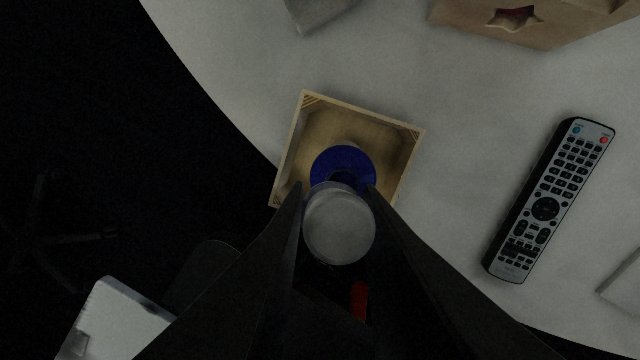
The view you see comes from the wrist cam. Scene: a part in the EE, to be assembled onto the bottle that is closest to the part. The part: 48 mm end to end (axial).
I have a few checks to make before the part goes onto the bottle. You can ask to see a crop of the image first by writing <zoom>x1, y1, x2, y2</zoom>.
<zoom>240, 140, 420, 320</zoom>
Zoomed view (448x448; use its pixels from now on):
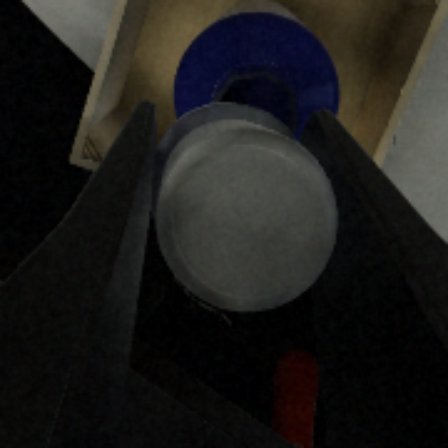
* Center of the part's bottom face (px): (223, 174)
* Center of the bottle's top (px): (254, 114)
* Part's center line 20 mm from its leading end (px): (232, 189)
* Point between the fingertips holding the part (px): (226, 116)
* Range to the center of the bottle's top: 15.5 cm
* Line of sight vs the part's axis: 8°
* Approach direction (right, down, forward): [0.10, -0.19, 0.98]
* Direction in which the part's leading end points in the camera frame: [-0.03, 0.01, 1.00]
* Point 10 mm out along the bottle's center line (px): (254, 123)
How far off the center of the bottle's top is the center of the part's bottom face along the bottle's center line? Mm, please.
Can't tell exactly when looking along the axis: roughly 32 to 48 mm. A side view would settle it.
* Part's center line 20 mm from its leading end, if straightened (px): (216, 212)
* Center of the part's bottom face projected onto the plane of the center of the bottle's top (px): (231, 129)
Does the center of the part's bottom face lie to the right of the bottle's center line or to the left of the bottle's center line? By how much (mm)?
Left, 5.9 mm
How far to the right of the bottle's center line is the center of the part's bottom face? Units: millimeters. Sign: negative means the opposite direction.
-5.9
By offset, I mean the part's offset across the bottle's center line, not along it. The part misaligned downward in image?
Yes
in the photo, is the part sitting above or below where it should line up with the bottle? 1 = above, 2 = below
2
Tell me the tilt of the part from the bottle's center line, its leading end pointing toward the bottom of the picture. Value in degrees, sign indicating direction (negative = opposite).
+11
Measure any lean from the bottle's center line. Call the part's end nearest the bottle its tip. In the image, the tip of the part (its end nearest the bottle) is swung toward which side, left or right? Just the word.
left
